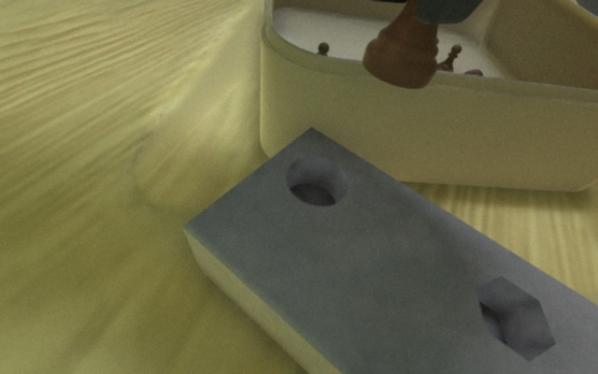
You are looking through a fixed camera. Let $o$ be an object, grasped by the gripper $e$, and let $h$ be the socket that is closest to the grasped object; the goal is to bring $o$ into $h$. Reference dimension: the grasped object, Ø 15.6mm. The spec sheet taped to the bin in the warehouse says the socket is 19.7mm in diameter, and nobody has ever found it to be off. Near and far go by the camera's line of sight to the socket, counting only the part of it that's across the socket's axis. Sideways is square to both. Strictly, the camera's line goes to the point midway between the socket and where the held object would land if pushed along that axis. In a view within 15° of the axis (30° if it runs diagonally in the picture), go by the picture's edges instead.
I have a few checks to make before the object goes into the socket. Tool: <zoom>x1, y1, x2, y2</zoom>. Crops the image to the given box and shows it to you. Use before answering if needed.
<zoom>220, 0, 500, 280</zoom>
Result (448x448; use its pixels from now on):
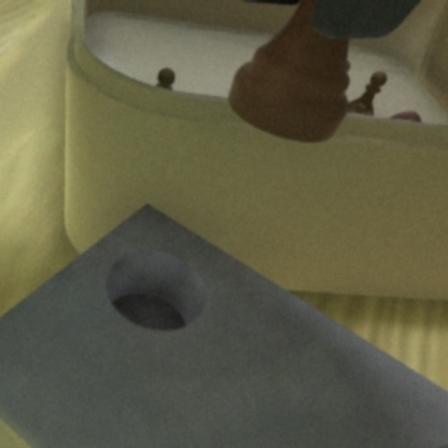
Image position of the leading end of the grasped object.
(279, 116)
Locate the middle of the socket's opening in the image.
(156, 287)
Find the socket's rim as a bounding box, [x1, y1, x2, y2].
[106, 250, 206, 330]
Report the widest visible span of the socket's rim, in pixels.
102 px
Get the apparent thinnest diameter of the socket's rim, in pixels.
77 px
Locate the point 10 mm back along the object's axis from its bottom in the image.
(315, 36)
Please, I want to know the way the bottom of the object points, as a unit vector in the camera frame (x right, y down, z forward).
[-0.19, 0.68, 0.70]
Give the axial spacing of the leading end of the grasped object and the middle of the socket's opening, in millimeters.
35 mm
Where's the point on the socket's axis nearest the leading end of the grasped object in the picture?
(207, 122)
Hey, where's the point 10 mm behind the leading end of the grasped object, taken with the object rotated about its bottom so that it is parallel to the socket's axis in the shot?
(313, 39)
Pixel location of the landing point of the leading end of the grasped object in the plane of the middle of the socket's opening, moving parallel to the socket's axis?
(208, 276)
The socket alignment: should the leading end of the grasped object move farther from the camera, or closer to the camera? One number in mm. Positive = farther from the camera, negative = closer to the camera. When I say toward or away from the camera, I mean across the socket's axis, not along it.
-8
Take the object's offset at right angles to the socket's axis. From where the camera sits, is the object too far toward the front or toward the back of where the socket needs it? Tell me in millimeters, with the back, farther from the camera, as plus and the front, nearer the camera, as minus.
+8 mm
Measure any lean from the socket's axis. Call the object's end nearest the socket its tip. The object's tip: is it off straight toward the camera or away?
Toward, by 7.6°.
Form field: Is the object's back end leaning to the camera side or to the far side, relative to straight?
The back end leans 7.6° to the far side.
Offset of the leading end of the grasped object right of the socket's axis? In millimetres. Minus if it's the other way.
9
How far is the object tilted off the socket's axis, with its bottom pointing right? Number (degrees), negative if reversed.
-0.8
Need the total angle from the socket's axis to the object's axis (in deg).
7.6°
